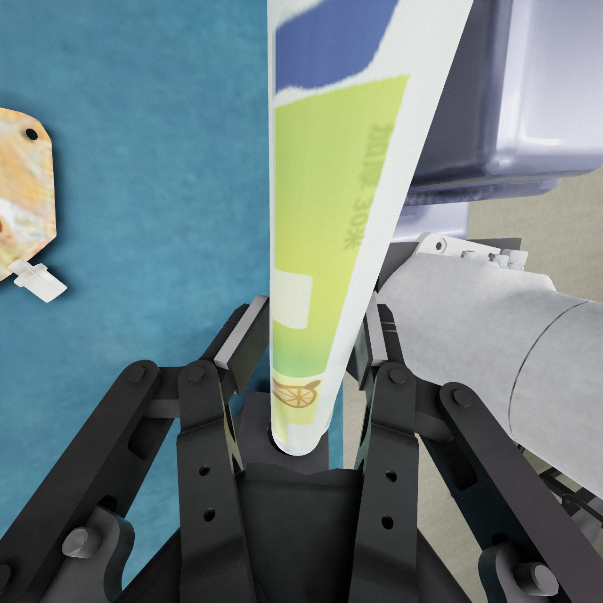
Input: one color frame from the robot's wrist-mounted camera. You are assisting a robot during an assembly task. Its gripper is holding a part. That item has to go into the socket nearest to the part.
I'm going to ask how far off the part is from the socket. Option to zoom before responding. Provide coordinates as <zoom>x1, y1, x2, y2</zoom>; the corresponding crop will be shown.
<zoom>180, 260, 430, 510</zoom>
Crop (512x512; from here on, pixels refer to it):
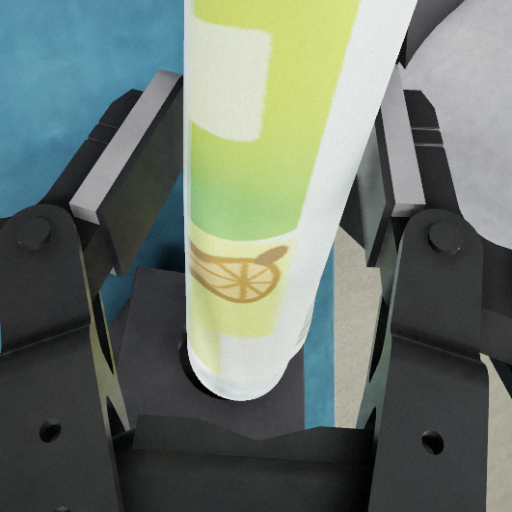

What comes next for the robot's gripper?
Tilt the part's rear end 4.0° to the right and 3.5° further from the camera, pivoting on its leading end. Move the part 3.9 mm to the left and 6.5 mm further from the camera. Then push it straight in.

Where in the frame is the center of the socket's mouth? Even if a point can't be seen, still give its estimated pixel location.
(226, 348)

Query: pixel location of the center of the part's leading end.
(238, 347)

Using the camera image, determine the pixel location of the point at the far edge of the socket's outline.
(241, 305)

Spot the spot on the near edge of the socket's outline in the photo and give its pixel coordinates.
(210, 397)

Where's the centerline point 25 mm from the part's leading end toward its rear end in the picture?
(243, 317)

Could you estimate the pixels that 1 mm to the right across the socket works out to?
2.6

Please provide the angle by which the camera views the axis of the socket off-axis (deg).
23.5

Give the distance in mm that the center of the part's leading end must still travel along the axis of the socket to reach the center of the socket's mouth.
19.5 mm

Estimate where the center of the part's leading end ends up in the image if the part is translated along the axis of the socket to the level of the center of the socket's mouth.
(230, 368)

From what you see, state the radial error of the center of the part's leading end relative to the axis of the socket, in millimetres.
7.6
